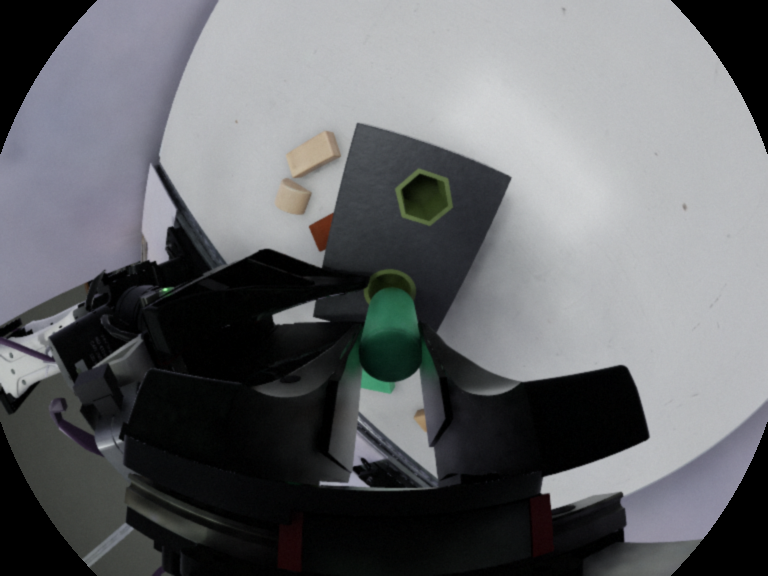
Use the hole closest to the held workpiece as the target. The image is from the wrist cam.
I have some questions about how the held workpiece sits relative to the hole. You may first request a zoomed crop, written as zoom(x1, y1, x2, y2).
zoom(300, 260, 480, 440)
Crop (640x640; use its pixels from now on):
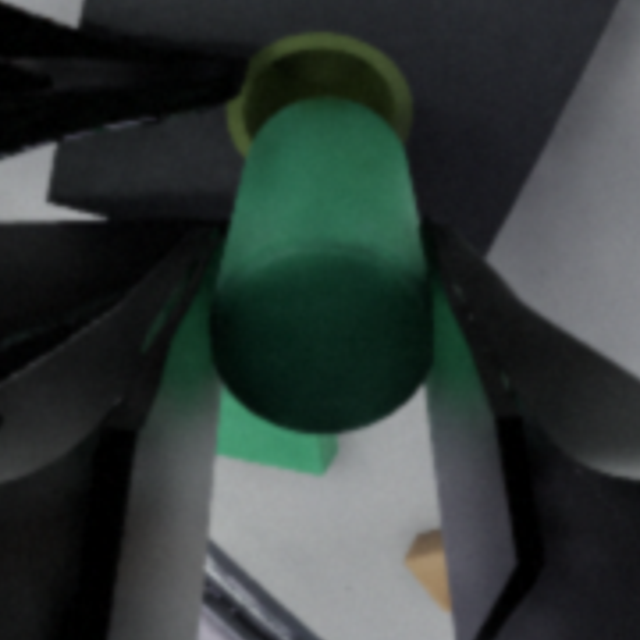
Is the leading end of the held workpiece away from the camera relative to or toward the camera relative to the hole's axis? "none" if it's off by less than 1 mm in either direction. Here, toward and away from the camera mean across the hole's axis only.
none
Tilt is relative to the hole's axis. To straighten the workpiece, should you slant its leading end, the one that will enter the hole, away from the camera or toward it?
toward
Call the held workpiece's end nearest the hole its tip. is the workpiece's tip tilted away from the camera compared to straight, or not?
yes
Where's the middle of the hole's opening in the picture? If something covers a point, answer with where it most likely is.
(319, 115)
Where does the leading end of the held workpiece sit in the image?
(325, 173)
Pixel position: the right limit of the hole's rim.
(397, 117)
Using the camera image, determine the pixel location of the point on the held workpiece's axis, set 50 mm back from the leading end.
(323, 301)
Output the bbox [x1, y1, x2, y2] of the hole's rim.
[242, 47, 396, 177]
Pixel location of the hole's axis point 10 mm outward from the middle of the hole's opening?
(318, 144)
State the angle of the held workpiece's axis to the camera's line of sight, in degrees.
21°
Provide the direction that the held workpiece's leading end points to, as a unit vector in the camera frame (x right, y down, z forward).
[0.03, -0.29, 0.96]
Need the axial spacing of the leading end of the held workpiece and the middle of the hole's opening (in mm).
19 mm
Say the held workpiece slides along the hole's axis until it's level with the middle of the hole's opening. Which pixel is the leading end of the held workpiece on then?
(327, 116)
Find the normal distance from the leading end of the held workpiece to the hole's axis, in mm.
2 mm
